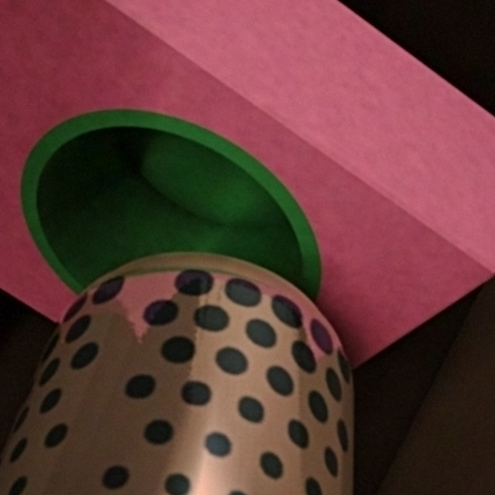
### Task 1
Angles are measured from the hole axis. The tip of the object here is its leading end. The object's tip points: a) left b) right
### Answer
a
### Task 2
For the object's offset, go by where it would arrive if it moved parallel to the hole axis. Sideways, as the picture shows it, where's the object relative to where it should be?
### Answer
Too far right
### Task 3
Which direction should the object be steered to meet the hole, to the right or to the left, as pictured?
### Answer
It should be steered to the left.
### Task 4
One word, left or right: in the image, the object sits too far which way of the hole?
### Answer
right
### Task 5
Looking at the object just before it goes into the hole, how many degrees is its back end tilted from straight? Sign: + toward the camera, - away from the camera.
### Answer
+5°
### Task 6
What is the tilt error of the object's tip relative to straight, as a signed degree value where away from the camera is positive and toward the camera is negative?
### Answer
+5°
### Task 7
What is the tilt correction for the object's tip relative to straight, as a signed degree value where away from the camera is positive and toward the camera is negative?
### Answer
-5°
